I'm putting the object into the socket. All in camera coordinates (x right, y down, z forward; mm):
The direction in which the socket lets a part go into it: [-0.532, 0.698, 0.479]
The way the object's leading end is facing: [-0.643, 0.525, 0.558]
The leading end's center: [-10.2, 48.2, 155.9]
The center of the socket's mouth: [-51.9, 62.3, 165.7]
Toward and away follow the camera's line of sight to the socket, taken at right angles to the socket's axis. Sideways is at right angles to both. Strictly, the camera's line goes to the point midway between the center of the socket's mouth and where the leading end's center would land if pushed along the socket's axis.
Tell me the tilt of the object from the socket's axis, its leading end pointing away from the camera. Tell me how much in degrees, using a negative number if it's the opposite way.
5

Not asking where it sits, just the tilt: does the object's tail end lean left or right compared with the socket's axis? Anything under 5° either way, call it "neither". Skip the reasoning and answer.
right

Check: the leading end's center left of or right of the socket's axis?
right
